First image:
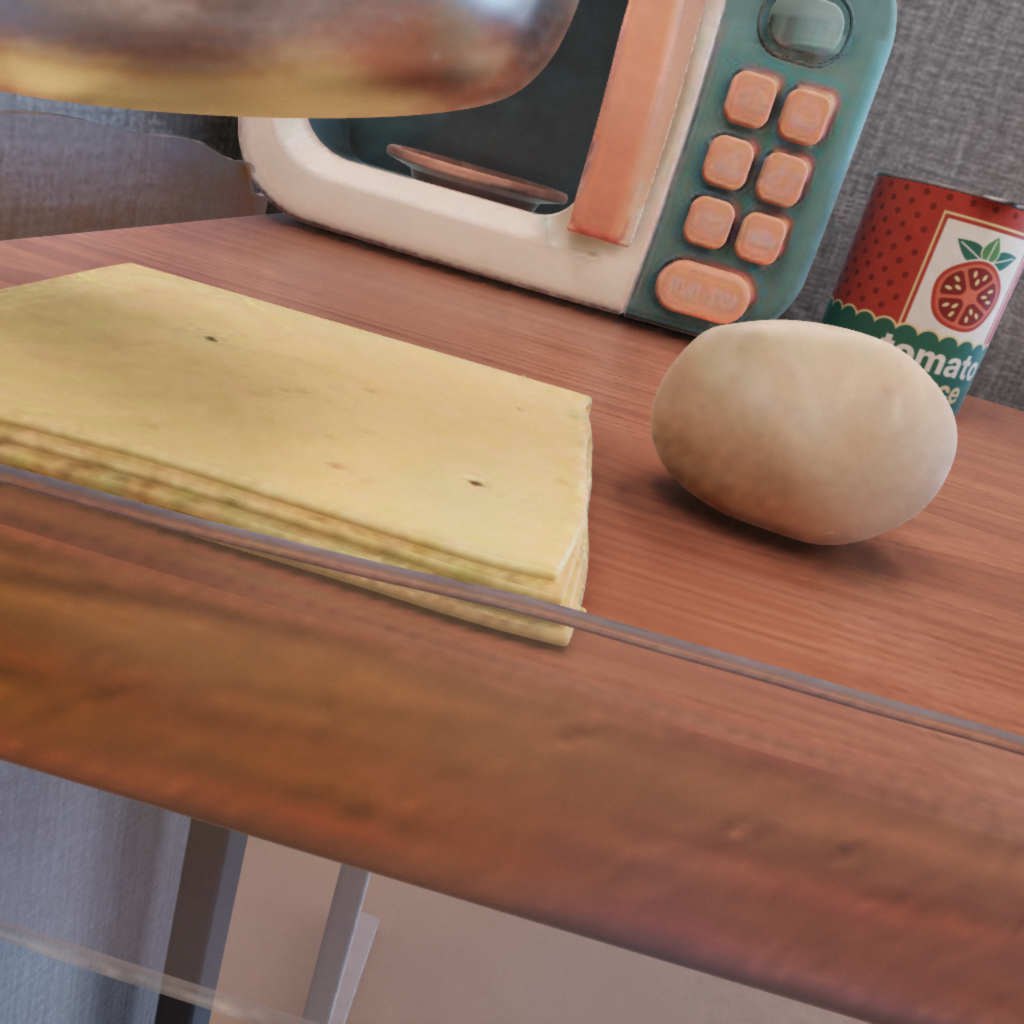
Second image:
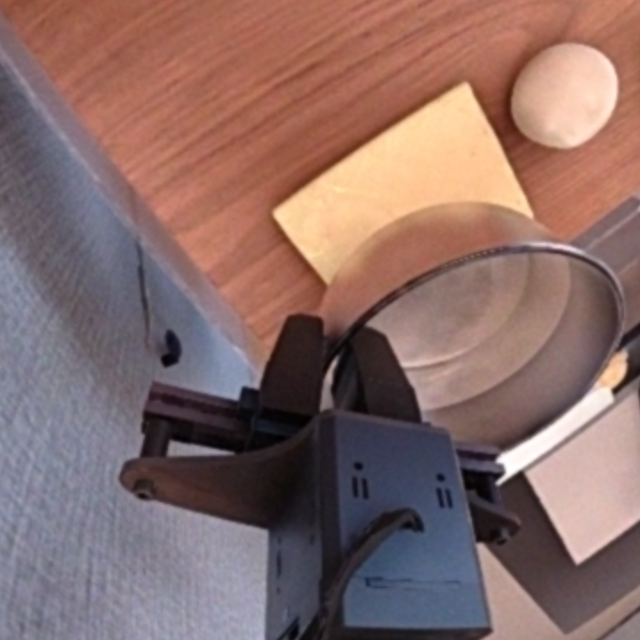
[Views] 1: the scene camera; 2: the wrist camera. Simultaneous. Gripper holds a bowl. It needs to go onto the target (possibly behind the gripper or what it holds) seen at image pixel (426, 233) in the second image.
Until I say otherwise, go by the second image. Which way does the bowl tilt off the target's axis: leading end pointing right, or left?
right
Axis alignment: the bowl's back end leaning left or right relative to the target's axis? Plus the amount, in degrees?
2° left
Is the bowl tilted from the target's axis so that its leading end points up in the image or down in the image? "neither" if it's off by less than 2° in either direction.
up
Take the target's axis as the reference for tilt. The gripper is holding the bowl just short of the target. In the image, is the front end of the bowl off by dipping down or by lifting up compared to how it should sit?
up
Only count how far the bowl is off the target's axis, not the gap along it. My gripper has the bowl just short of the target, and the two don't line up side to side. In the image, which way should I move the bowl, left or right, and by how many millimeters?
Right, 12.7 mm
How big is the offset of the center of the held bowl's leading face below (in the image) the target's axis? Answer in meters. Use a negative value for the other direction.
0.0100
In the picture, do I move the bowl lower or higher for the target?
Move it higher in the picture.
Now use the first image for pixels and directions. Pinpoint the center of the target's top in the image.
[288, 372]
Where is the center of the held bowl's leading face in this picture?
[235, 73]
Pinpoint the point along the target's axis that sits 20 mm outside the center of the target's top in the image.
[310, 255]
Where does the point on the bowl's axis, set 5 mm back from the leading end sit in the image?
[232, 37]
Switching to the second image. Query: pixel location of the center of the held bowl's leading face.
[435, 295]
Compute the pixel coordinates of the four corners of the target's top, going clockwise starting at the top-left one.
[270, 216], [470, 81], [548, 249], [384, 366]
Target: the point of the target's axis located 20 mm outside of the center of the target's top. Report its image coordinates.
[442, 248]
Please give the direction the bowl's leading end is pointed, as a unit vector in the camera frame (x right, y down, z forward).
[-0.21, -0.64, 0.74]
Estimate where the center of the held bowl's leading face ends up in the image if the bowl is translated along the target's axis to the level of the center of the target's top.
[400, 255]
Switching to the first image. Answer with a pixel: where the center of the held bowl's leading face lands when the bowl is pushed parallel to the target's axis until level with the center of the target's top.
[194, 347]
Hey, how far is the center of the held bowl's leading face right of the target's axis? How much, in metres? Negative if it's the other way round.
-0.0157
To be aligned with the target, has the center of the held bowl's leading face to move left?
no
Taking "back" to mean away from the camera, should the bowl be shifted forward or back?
forward
